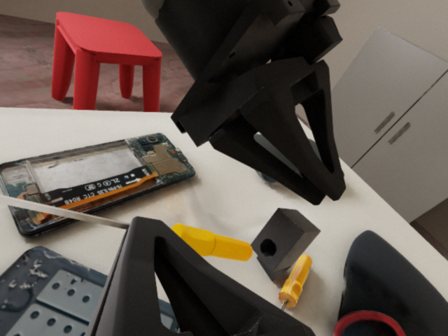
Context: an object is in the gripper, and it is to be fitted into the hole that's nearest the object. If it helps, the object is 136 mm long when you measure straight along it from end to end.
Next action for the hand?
Tilt the object's rear end 14° toward the bottom of the picture and 8° to the near side, pivoting on its leading end. Move the object 2.8 mm to the far side. Then guide it straight in.
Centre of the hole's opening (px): x=268, y=248
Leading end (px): x=247, y=252
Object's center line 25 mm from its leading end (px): x=215, y=245
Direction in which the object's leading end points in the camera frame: [0.74, 0.35, 0.57]
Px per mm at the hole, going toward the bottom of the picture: 1.5
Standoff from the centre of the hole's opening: 30.7 mm
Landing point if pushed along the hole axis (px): x=271, y=248
